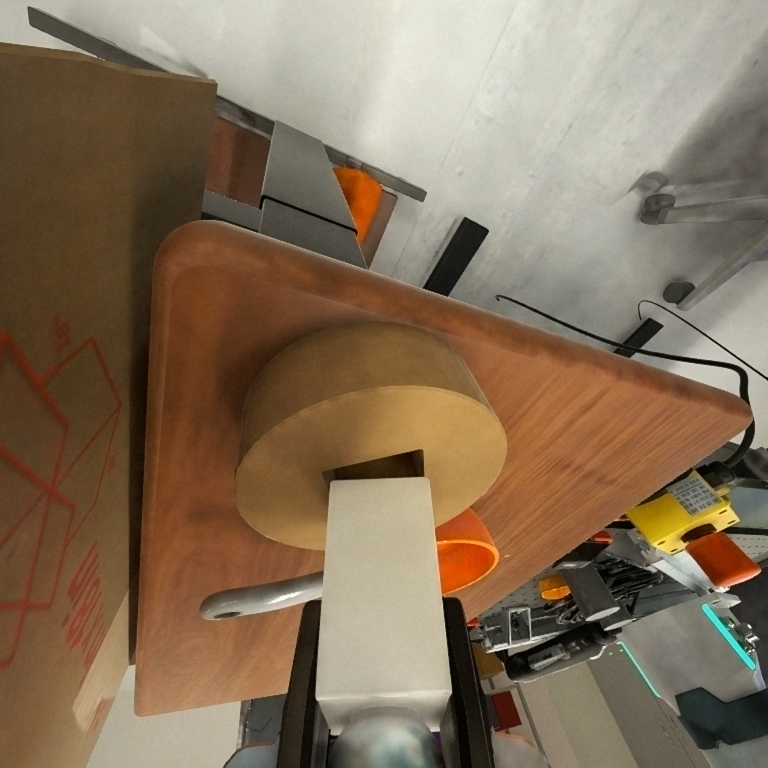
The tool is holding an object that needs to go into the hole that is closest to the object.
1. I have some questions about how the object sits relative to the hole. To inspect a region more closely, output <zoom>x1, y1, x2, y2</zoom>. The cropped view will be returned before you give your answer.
<zoom>210, 348, 630, 768</zoom>
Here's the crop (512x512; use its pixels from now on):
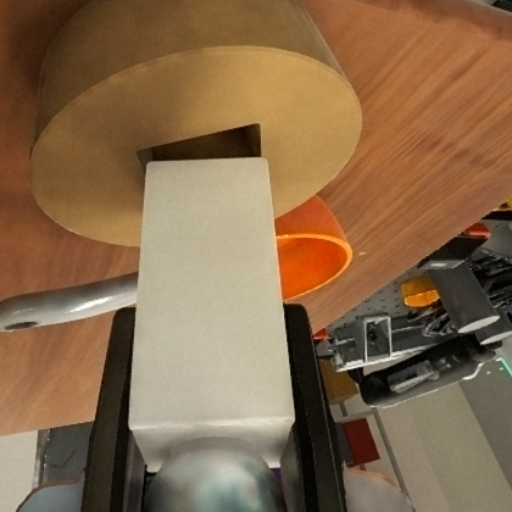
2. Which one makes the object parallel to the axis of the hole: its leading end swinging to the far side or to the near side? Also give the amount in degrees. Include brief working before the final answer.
If it were straight, the object would be seen about 62° from end-on
It's seen about 53° from end-on
Its back end leans 62 - 53 = 9° to the near side, so its leading end points to the far side
Answer: 9° to the near side
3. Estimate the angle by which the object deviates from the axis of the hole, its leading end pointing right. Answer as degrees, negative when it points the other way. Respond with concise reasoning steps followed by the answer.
Leading end at [208, 196]
50 mm back along its center line: [212, 403]
If it were straight, that would be at [253, 406]
The difference has a component of 37.8 px left
At about 4.78 px/mm, that's 37.8 / 4.78 = 7.9 mm
Its back end leans asin(7.9 / 50) = 9° that way, so its leading end points right
Answer: +9
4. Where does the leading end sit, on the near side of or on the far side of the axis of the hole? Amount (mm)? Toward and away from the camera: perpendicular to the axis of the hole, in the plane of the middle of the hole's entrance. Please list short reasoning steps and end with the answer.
Leading end at [208, 196], hole at [205, 170]
Gap along the axis ≈ 6.4 mm
Pushed straight in, it lands at [204, 177]
Its miss has a component of 6.7 px to the far side
Scale that way ≈ 1.74 px/mm
Offset = 6.7 / 1.74 = 3.9 mm
Answer: 3.9 mm to the far side
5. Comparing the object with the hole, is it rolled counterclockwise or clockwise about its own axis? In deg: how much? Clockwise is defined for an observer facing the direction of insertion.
5° clockwise
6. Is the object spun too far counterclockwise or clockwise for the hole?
Clockwise
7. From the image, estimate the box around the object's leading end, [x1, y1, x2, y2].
[146, 155, 267, 231]
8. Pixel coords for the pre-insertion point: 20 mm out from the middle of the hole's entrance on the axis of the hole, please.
[219, 234]
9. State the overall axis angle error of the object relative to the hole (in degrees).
13
